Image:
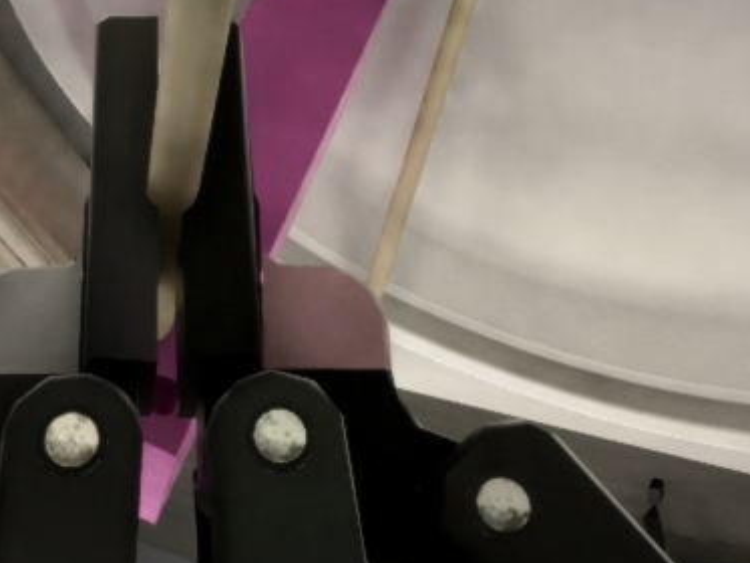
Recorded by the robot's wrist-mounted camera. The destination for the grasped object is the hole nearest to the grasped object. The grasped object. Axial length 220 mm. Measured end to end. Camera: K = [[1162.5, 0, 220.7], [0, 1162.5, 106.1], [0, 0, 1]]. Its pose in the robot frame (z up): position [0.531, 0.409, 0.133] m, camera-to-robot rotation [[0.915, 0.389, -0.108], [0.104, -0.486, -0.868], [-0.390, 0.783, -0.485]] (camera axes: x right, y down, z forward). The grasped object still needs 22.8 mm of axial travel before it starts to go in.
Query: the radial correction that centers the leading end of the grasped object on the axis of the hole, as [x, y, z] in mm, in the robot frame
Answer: [3.4, 0.0, 1.8]

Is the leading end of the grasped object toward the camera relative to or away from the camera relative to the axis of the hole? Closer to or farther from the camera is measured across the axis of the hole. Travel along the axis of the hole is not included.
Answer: Away

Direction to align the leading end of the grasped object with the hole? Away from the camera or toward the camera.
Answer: Toward

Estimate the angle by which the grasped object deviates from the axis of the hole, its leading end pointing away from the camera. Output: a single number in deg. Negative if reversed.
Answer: 1

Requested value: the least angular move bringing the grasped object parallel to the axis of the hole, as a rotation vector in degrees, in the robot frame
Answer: [-1, 0, 0]

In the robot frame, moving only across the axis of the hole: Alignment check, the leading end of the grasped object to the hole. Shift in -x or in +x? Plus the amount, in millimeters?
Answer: 3.4 mm +x

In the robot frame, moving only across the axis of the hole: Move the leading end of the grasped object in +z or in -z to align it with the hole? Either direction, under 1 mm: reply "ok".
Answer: +z

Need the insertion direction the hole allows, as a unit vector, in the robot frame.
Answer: [0.00, -1.00, 0.00]

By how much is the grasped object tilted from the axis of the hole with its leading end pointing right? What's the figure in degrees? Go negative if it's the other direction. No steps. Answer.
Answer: 0
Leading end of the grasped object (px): (153, 321)
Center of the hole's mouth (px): (161, 395)
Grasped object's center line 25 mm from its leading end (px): (163, 249)
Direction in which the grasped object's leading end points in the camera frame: [-0.10, 0.47, 0.88]
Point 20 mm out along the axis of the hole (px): (170, 352)
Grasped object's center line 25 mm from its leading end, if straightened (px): (165, 245)
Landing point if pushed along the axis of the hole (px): (144, 373)
